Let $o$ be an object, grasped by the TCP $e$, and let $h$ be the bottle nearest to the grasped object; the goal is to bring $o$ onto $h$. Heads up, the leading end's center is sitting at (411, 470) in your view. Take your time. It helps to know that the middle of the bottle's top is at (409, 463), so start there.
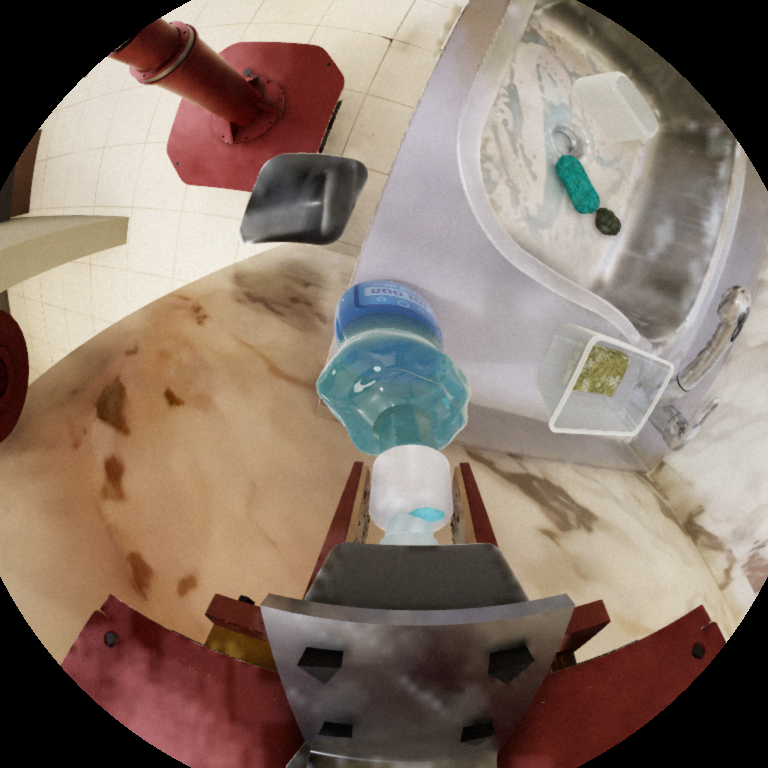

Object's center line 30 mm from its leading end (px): (410, 537)
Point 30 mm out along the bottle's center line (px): (419, 525)
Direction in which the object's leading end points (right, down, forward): [0.06, -0.59, 0.81]
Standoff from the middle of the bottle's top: 4.0 mm
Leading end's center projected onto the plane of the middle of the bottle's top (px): (410, 463)
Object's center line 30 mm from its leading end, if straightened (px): (421, 534)

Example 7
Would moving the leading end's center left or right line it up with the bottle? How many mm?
Left, 0.1 mm

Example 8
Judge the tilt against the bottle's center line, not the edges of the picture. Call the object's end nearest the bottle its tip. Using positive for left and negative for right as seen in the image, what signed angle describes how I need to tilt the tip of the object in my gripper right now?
8°

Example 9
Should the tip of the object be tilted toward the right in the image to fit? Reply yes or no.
no
